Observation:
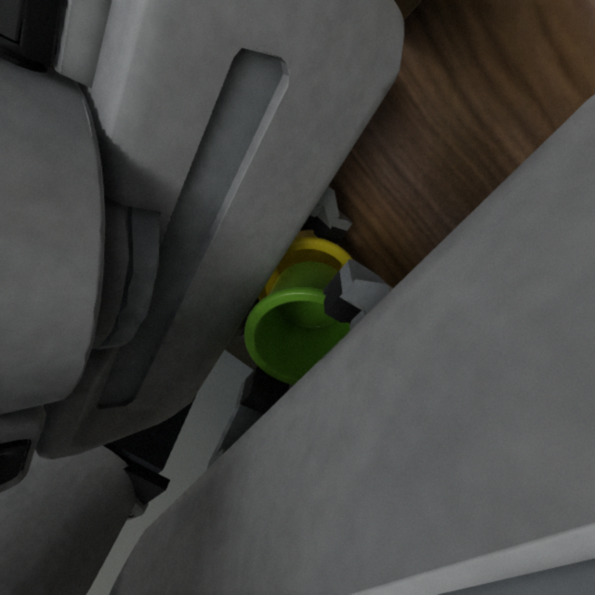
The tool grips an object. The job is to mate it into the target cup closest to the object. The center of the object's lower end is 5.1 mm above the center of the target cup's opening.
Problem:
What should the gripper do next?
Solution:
Tilt the object's back end 3° to the right and 2° toward the viewer, pivoting on its leading end. Shift the object 0.0019 m to the left. Then push it straight in.
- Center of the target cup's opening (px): (307, 289)
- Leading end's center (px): (311, 296)
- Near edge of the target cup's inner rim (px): (308, 249)
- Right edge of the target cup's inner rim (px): (350, 291)
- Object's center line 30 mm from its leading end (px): (306, 333)
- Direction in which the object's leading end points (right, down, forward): [0.11, -0.52, 0.84]
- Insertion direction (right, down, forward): [0.05, -0.49, 0.87]
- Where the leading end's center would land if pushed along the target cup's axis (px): (311, 291)
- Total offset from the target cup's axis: 0.0022 m
